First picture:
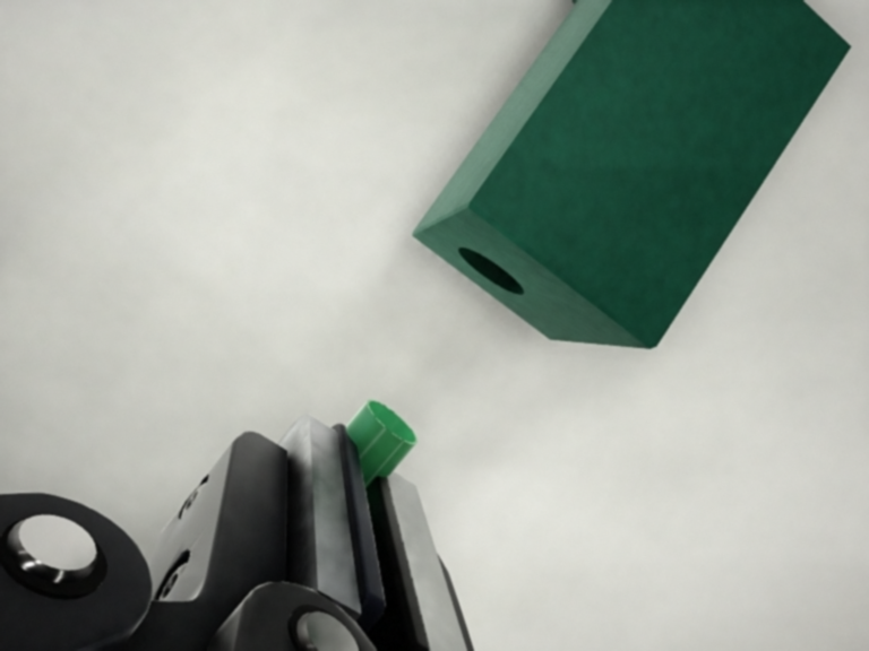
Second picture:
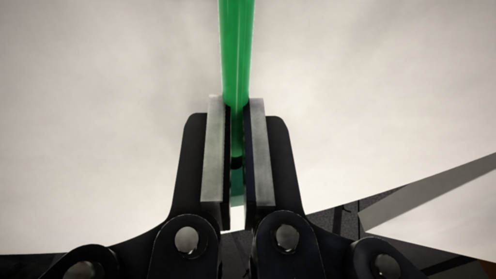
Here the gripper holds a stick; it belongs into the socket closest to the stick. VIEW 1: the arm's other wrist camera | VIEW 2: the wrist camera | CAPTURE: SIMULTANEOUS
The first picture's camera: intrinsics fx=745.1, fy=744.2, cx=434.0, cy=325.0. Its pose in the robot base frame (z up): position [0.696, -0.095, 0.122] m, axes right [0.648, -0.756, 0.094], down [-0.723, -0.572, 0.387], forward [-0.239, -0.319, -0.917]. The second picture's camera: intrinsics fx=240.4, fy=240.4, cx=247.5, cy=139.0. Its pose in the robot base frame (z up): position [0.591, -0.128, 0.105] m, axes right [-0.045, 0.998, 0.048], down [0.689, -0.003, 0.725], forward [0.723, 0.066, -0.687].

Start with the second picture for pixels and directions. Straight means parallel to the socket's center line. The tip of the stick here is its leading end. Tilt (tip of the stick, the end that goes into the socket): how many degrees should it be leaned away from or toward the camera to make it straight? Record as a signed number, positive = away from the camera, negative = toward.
16.0°

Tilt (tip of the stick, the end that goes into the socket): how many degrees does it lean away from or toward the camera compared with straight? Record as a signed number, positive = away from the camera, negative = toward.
-16.0°

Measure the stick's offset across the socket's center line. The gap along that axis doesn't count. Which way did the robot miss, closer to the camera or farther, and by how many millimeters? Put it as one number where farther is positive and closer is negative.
-2.5 mm

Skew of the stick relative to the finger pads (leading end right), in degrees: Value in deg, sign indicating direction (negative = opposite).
0.0

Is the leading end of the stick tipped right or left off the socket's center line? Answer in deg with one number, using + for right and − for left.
-0.1
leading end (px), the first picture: x=392, y=421
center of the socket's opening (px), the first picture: x=490, y=271
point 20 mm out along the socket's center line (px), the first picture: x=402, y=399
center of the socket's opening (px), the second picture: x=233, y=159
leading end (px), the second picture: x=235, y=148
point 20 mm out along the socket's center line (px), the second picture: x=234, y=145
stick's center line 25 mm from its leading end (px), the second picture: x=236, y=101
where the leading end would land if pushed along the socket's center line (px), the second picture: x=234, y=164
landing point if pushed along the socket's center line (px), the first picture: x=496, y=270

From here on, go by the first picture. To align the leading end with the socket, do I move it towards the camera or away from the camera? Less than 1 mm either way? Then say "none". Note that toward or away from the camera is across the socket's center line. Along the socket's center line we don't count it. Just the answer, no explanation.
away

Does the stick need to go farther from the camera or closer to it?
Farther from the camera, by 2.4 mm.
